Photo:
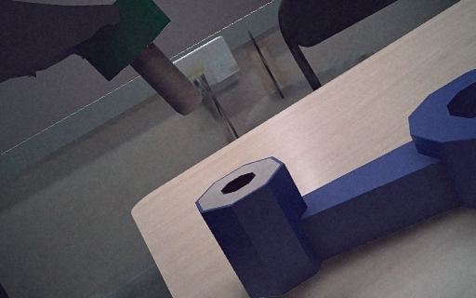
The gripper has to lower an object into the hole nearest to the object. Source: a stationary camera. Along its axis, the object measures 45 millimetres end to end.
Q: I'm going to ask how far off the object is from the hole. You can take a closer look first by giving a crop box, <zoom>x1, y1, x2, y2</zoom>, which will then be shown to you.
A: <zoom>20, 0, 310, 290</zoom>
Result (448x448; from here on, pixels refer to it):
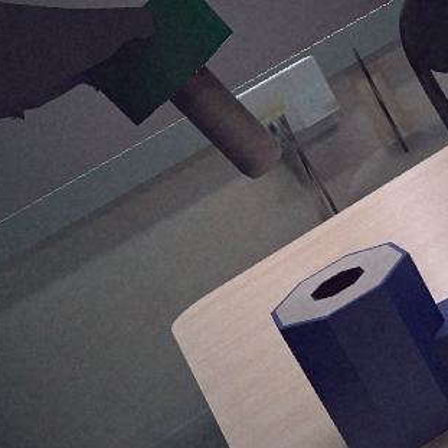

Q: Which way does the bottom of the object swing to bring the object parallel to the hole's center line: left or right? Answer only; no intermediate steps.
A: Left

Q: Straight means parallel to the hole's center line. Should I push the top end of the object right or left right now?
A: Right

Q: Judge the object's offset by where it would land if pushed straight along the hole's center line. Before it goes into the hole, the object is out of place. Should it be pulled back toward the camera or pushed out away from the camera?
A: Pulled back

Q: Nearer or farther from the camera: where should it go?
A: nearer

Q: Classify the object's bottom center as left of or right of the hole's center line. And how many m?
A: 0.0006 m left

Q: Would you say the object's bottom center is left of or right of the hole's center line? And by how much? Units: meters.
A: 0.0006 m left

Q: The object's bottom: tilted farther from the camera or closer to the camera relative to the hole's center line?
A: Farther

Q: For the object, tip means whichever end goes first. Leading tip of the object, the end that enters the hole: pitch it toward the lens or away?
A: Toward the lens
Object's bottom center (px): [268, 165]
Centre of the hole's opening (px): [337, 283]
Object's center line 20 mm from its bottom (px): [208, 104]
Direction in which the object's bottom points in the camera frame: [0.66, 0.68, 0.31]
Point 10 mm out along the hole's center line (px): [317, 248]
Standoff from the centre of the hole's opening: 0.0331 m
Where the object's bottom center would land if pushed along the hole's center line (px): [333, 281]
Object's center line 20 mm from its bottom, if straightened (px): [226, 91]
